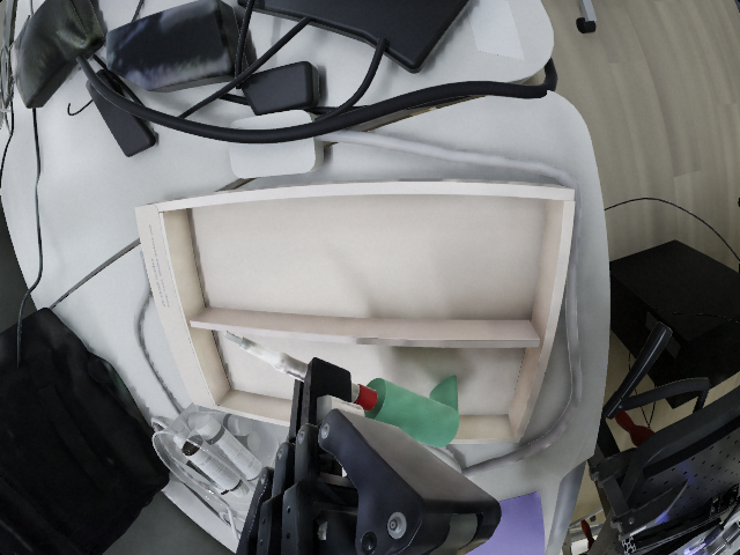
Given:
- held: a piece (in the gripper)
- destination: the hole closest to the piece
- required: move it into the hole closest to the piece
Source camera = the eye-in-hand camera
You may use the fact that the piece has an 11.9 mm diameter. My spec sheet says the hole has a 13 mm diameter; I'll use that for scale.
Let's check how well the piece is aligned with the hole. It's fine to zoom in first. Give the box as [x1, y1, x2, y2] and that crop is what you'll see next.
[320, 330, 440, 450]
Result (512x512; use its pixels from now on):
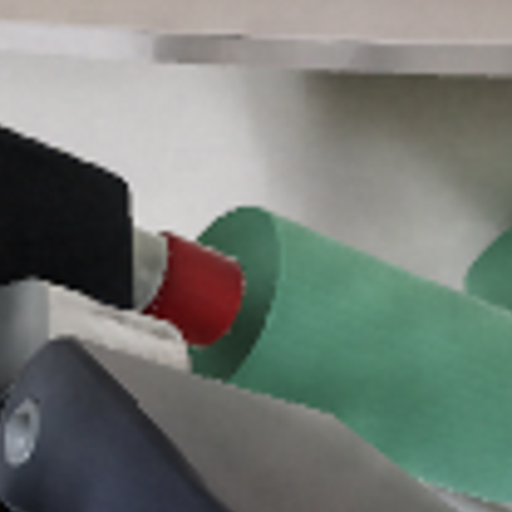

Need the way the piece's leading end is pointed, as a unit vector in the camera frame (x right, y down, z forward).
[0.82, 0.48, 0.32]

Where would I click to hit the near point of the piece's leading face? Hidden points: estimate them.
(247, 315)

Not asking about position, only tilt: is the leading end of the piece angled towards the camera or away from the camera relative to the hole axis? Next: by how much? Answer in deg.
towards, 1°

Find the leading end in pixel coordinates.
(224, 306)

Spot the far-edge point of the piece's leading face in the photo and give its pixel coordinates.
(203, 298)

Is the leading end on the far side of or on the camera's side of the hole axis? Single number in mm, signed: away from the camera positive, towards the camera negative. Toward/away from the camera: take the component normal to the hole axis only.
-7.2

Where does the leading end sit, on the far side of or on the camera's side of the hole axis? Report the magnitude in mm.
camera's side, 7.2 mm

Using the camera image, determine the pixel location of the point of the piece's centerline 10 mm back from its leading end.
(156, 279)

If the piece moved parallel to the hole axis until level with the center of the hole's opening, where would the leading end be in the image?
(240, 313)

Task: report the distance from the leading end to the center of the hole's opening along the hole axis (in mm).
2.4 mm

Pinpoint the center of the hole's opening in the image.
(214, 302)

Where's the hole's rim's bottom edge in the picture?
(194, 349)

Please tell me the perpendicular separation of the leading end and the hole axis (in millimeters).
7.2 mm
